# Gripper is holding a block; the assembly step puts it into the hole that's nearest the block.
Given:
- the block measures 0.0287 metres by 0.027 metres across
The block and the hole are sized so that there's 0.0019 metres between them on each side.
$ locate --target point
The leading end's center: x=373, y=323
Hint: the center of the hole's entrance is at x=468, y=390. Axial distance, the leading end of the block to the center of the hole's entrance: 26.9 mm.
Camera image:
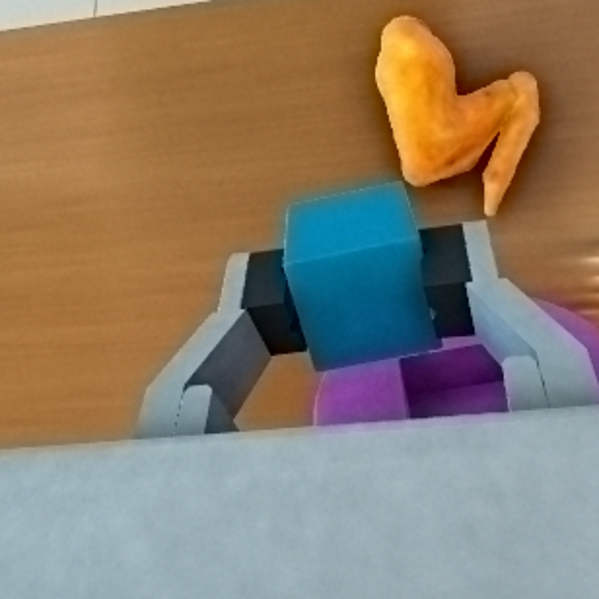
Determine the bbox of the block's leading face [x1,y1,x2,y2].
[314, 278, 444, 374]
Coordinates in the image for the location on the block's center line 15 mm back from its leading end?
x=359, y=270
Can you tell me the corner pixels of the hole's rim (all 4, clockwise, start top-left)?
x=397, y=358, x=515, y=337, x=554, y=429, x=412, y=451
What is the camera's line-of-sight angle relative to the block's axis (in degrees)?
52
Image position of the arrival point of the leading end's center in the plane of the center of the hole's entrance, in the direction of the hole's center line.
x=395, y=408
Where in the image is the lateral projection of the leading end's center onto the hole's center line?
x=450, y=303
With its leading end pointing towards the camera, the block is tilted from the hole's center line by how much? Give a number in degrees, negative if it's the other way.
1
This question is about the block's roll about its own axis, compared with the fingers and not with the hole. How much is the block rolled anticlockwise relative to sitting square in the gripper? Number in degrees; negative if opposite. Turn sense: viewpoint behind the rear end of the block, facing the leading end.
7
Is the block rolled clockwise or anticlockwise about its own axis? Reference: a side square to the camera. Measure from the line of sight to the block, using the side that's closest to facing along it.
clockwise
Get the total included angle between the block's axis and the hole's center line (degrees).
1
